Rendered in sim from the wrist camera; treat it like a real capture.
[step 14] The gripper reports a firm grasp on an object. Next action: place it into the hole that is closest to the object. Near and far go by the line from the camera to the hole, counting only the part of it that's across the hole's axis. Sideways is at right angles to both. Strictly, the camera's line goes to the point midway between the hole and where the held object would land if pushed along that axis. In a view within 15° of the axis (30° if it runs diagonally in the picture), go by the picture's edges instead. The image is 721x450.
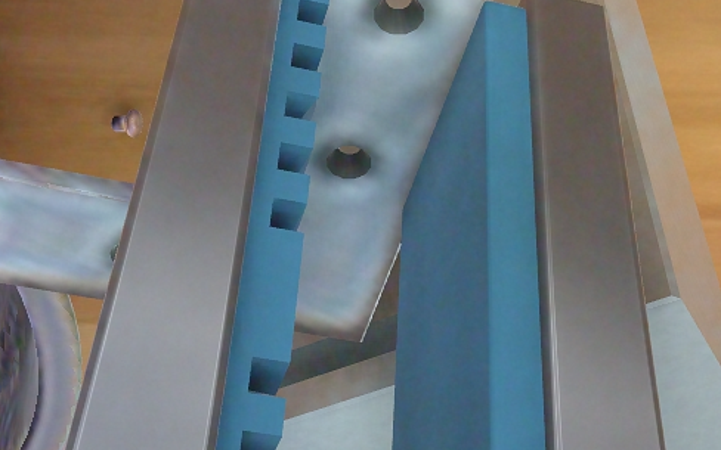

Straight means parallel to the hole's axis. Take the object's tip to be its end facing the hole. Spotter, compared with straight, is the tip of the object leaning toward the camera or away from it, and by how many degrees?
Toward the camera, 2.5°
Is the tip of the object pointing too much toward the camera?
Yes
